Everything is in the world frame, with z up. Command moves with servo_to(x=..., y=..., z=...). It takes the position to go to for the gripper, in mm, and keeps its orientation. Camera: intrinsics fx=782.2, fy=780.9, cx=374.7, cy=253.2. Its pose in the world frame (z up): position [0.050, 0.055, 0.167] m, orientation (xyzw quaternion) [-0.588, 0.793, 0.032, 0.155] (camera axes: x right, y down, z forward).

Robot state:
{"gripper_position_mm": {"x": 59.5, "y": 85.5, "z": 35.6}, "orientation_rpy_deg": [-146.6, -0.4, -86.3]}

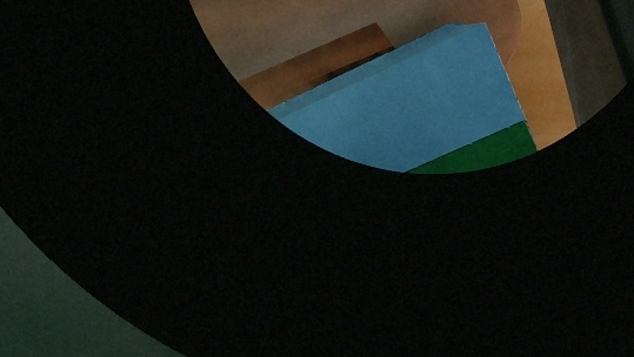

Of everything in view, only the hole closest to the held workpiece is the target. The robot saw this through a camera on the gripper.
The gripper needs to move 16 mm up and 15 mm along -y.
servo_to(x=59.5, y=70.5, z=51.6)
